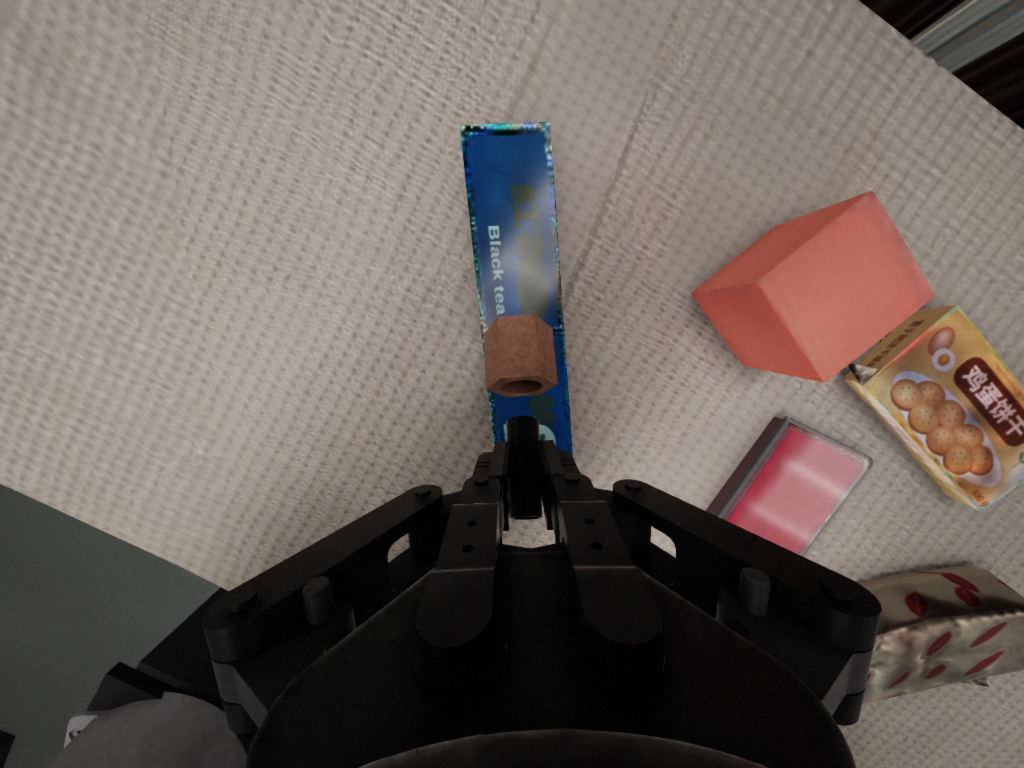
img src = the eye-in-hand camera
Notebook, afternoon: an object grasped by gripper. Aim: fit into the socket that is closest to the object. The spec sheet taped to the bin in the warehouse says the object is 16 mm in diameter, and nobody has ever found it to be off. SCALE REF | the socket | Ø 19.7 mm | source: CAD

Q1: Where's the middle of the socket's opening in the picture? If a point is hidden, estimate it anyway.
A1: (521,387)
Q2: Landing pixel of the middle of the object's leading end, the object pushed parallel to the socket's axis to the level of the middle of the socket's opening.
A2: (520,394)
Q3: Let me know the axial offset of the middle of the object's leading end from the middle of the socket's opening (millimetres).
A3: 14.2 mm
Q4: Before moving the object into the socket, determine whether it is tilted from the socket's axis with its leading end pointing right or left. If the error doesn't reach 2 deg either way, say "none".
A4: none
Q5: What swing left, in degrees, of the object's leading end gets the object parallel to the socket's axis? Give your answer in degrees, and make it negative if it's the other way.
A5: 1
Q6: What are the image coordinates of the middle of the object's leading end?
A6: (522,421)
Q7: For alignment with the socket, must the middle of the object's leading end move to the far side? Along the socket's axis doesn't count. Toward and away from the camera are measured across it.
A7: No
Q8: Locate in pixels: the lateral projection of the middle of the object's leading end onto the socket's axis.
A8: (523,416)
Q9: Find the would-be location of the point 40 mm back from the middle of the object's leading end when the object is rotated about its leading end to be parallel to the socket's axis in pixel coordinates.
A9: (527,508)
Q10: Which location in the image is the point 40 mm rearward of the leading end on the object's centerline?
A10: (525,508)
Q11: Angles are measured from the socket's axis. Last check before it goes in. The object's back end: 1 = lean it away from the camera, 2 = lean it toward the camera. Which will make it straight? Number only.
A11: 1
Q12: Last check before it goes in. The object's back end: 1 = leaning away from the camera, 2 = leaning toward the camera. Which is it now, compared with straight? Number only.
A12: 2
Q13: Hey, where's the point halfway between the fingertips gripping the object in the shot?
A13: (524,467)
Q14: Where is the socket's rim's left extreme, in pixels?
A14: (500,388)
